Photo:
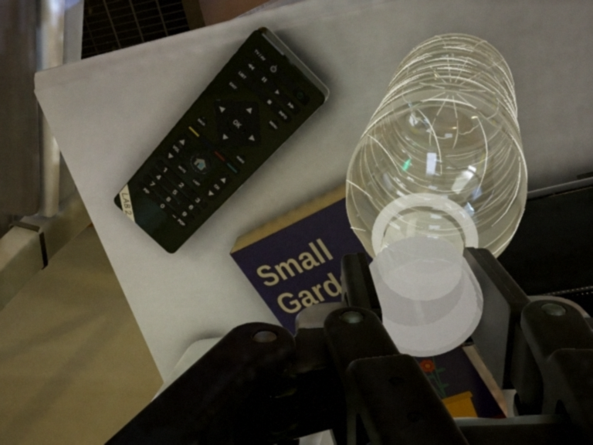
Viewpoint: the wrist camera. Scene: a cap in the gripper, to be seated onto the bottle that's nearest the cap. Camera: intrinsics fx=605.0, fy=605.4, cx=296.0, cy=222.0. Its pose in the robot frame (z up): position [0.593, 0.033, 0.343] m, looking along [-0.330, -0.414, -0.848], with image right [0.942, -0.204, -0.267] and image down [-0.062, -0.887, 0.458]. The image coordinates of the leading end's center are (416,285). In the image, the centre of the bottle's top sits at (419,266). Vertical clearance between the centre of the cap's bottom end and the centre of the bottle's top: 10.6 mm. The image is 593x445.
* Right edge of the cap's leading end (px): (470,289)
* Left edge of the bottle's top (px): (377,258)
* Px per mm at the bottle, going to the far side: 3.0
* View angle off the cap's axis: 29 deg
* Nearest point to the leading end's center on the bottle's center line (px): (415,286)
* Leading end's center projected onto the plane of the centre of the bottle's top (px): (420,264)
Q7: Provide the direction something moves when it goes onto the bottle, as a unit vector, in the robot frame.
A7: [0.00, 0.00, -1.00]
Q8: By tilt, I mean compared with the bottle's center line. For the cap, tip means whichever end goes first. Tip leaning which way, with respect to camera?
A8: Away from the camera.
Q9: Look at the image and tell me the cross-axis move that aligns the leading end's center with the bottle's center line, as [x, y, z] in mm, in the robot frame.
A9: [-0.4, -0.4, 0.0]
